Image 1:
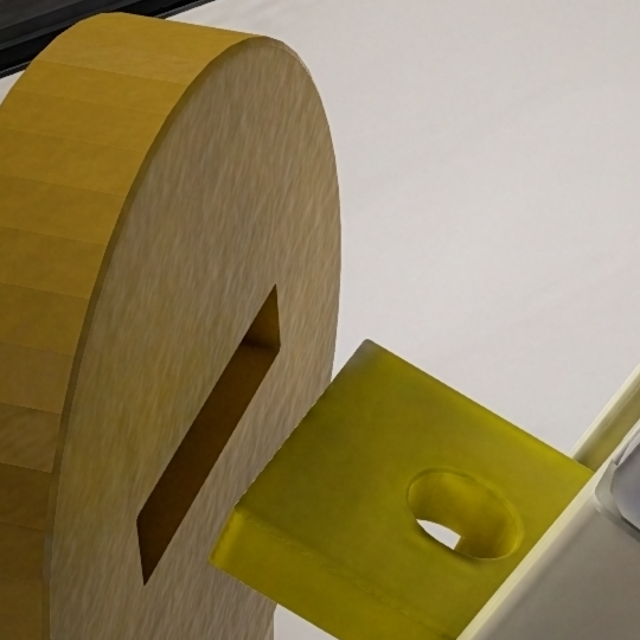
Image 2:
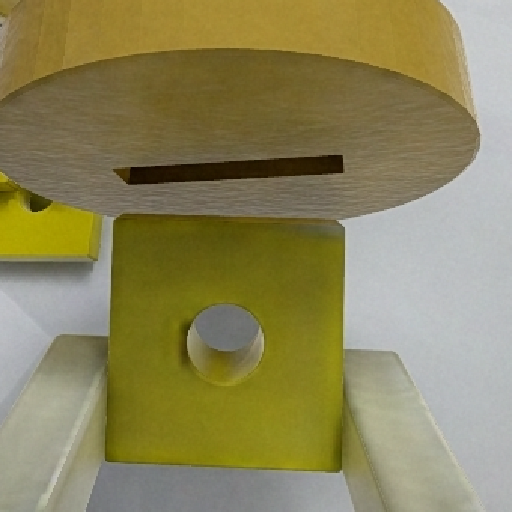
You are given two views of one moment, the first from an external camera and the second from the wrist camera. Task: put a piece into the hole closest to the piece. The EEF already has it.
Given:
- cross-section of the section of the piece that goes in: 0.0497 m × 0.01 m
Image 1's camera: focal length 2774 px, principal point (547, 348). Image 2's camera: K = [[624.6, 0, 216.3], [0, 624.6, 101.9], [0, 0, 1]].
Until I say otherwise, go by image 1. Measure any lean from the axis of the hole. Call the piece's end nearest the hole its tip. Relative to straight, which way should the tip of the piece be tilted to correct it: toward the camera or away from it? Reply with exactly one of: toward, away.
away
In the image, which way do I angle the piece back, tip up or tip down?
Tip down
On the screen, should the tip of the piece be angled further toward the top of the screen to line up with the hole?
No
